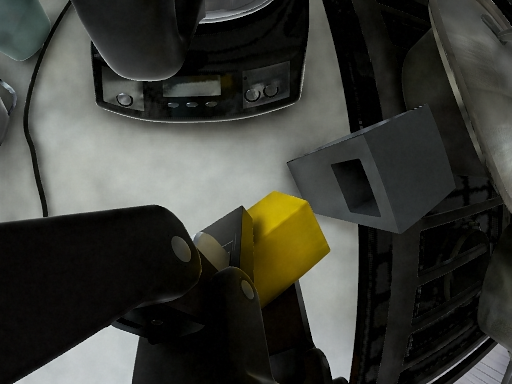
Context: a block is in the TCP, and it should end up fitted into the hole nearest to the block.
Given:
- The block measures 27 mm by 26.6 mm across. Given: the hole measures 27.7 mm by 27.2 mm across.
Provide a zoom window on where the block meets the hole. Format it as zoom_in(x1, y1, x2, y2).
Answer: zoom_in(220, 100, 420, 300)
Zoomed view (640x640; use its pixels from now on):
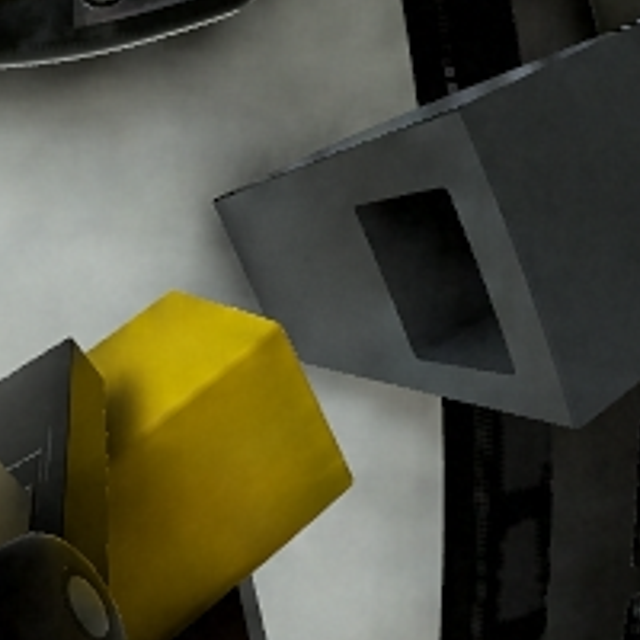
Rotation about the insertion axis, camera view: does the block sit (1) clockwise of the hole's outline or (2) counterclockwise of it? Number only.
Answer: 1
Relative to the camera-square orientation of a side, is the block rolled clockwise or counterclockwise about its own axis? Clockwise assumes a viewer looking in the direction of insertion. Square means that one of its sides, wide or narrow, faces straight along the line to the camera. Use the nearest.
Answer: clockwise
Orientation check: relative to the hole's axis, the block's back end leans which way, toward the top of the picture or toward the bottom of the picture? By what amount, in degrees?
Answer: 11° down
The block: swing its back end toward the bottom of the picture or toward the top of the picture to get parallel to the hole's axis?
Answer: up
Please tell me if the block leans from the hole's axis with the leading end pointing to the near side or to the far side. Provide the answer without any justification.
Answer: far side
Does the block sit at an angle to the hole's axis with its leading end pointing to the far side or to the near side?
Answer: far side
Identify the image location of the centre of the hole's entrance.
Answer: [430, 283]
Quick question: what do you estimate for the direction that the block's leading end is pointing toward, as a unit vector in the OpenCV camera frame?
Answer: [0.79, -0.57, 0.25]
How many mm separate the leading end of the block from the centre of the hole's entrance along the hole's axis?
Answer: 29.1 mm
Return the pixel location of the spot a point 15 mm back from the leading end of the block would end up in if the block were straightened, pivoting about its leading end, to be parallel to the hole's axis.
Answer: [164, 432]
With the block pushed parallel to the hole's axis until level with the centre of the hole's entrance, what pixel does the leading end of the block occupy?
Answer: [431, 286]
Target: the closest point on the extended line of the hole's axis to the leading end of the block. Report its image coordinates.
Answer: [261, 377]
